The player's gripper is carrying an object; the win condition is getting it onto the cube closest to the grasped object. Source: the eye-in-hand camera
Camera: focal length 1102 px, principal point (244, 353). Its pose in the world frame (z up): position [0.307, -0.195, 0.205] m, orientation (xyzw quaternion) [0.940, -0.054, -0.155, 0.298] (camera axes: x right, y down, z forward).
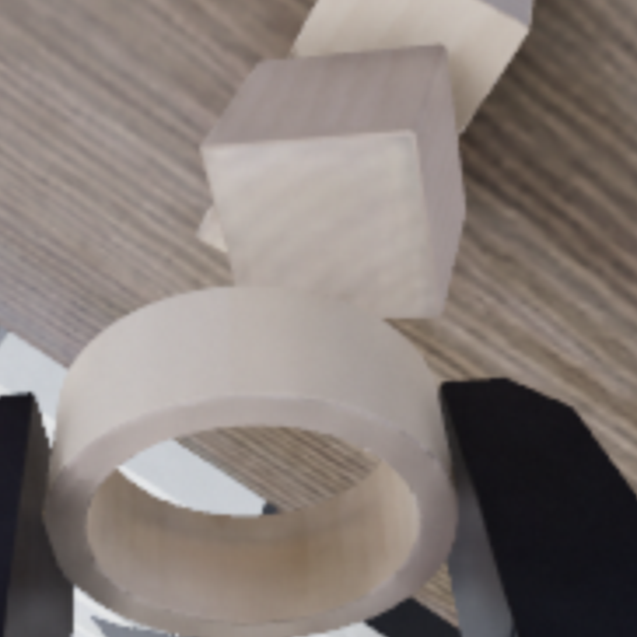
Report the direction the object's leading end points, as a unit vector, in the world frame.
[-0.25, 0.19, -0.95]
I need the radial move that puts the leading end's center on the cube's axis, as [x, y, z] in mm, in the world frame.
[0.5, 2.0, 0.0]
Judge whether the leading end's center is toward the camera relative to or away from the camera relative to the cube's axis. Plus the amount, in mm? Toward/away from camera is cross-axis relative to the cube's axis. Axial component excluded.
2 mm away
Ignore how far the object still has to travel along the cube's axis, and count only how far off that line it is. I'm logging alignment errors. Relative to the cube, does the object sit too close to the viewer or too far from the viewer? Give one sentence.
It sits too far from the viewer.
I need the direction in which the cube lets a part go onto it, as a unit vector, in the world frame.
[0.00, 0.00, -1.00]
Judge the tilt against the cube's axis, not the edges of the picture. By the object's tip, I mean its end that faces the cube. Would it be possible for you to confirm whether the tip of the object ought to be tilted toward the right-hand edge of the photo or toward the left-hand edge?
It ought to be tilted toward the right-hand edge.
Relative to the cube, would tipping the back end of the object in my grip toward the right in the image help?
No
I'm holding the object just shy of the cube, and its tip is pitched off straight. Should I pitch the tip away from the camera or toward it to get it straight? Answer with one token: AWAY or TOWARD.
AWAY
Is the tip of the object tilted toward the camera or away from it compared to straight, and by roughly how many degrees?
Toward the camera, 3°
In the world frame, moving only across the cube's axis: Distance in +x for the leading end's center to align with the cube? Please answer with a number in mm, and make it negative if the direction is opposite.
0
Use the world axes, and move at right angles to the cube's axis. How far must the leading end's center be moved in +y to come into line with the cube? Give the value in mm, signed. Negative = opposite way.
2
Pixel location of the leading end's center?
(249, 424)
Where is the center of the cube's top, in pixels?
(321, 235)
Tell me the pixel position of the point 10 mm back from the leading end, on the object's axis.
(251, 496)
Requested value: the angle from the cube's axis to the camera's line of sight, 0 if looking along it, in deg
32
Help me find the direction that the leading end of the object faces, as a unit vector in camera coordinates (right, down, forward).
[-0.02, -0.70, 0.71]
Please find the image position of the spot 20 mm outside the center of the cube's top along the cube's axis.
(288, 316)
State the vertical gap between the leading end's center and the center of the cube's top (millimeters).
39
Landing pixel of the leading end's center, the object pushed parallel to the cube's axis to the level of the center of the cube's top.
(320, 248)
